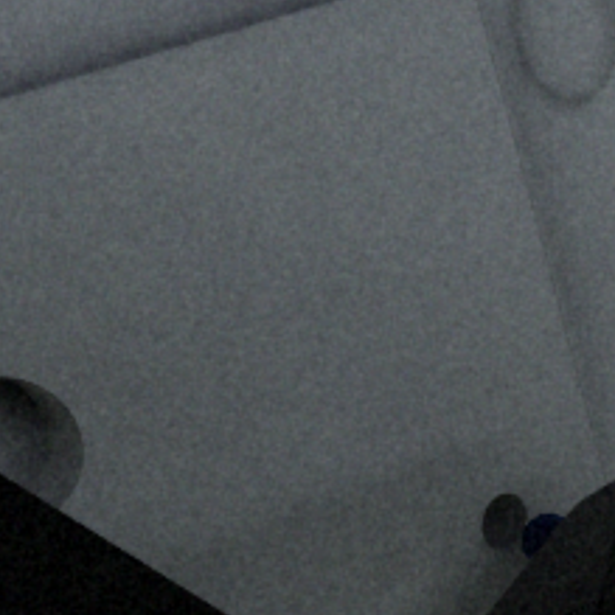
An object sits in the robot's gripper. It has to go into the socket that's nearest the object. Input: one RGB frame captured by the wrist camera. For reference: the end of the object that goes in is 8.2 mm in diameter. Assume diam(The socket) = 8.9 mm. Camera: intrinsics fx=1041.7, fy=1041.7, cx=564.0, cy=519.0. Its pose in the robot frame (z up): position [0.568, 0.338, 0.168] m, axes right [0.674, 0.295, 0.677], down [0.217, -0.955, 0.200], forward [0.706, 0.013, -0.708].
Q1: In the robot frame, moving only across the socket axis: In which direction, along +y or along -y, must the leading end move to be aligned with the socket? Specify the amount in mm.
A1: 0.7 mm +y
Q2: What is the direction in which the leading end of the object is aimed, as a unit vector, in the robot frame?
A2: [0.22, 0.02, -0.98]
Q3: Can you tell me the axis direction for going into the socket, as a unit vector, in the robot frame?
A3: [0.00, 0.00, -1.00]
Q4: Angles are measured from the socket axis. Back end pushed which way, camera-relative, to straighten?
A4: Away from the camera.
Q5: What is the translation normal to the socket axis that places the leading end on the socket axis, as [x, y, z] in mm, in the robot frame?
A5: [-4.7, 0.7, 0.0]
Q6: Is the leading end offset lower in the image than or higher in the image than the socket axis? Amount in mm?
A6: 0.6 mm lower
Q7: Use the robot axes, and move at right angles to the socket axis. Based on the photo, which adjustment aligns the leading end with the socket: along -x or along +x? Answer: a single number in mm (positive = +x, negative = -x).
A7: -4.7
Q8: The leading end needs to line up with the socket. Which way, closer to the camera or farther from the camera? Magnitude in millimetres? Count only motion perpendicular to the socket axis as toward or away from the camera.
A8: 4.7 mm closer
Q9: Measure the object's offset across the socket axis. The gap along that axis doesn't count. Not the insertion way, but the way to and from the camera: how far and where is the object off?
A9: 4.7 mm too far from the camera
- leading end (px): (543, 537)
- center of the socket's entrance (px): (505, 521)
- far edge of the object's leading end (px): (564, 544)
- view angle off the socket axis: 42°
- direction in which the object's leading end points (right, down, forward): [-0.51, -0.16, 0.84]
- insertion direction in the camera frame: [-0.68, -0.20, 0.71]
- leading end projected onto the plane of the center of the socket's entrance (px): (524, 531)
